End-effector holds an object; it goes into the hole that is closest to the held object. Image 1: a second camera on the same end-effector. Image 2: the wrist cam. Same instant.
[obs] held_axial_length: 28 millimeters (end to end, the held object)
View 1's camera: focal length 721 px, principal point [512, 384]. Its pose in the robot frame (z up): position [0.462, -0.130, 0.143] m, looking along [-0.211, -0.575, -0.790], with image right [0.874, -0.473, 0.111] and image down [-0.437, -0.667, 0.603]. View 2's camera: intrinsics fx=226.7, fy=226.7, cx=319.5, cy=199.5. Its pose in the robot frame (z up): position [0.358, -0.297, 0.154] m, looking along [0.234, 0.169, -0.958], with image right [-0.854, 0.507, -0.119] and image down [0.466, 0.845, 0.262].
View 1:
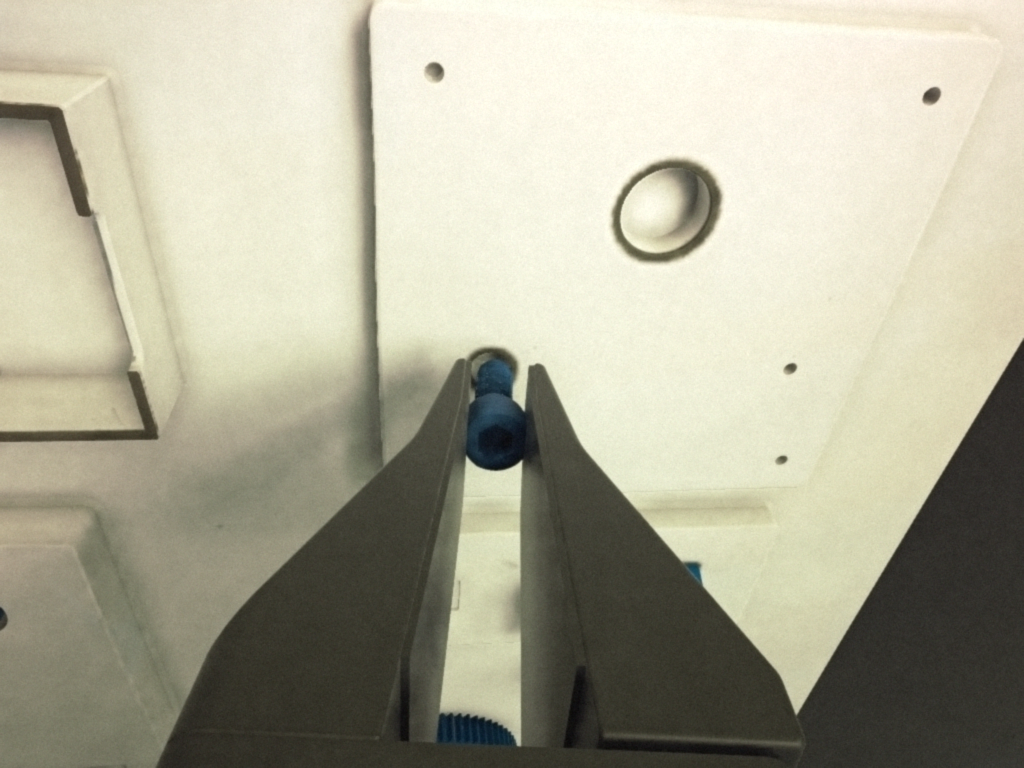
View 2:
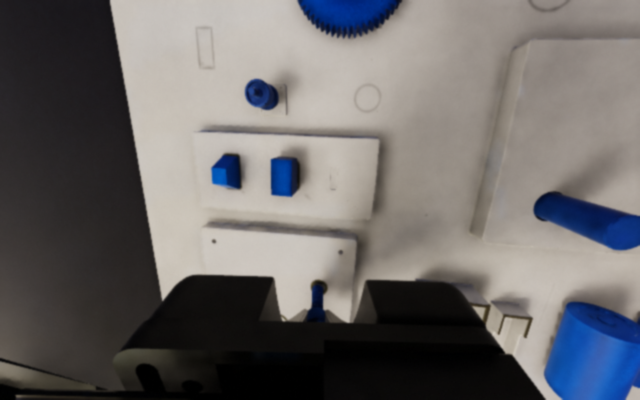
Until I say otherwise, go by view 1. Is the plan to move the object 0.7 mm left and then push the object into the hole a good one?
Not yet. Tilt the object's tail end 4 deg right and 11 deg to the far side, pivoting on its leading end. Then make that move, and guide it straight in.

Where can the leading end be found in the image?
[494, 376]

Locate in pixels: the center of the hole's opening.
[490, 370]

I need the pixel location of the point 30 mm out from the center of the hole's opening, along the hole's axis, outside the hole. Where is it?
[505, 465]

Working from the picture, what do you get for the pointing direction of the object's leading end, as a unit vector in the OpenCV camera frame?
[-0.02, -0.46, 0.89]

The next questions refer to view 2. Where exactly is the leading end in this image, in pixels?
[317, 288]

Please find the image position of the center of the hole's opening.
[319, 287]

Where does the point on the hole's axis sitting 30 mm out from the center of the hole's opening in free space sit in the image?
[312, 319]

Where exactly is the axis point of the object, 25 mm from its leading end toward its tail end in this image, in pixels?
[316, 320]

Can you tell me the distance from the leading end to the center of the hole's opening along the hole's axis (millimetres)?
1.6 mm

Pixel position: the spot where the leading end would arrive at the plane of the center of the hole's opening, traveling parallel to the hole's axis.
[318, 287]

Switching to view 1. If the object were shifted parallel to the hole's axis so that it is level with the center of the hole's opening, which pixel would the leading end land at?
[494, 371]
